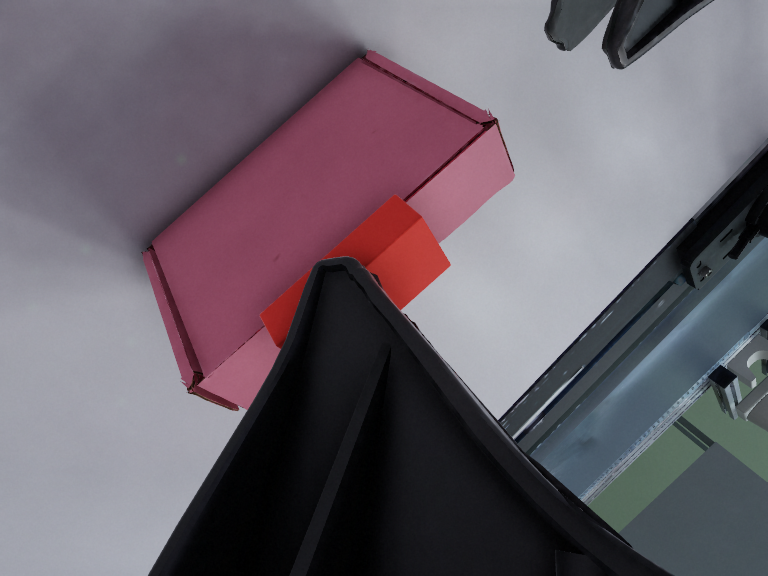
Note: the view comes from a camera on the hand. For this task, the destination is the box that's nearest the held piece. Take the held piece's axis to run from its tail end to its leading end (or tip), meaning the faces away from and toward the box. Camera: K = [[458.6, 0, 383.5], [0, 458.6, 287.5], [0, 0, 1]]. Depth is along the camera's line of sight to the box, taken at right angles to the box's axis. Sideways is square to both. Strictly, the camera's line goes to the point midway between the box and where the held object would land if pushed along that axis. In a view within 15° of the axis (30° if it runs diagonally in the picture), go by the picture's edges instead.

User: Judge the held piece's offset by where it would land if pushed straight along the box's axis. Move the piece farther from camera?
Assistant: Yes

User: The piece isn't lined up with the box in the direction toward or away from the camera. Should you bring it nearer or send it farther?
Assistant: Farther

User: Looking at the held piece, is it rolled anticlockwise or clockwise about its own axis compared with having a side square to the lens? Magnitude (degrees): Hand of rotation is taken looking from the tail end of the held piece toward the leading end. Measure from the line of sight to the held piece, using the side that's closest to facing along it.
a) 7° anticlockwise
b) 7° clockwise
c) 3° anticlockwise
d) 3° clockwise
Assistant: c

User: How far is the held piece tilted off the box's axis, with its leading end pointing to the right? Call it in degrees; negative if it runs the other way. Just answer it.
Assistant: 0

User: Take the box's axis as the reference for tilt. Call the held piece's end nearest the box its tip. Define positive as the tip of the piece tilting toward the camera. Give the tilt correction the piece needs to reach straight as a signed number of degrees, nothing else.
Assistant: -3

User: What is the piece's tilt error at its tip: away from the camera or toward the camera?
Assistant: The tip is off by 3° toward the camera.
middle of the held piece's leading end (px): [348, 275]
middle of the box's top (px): [365, 274]
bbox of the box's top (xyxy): [193, 117, 516, 412]
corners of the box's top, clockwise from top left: [193, 387], [496, 117], [516, 174], [249, 412]
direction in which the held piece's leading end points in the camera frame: [-0.51, -0.57, 0.64]
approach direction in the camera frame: [-0.48, -0.55, 0.68]
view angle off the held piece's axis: 46°

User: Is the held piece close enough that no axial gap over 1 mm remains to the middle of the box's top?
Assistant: no
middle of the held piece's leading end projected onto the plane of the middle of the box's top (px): [335, 260]
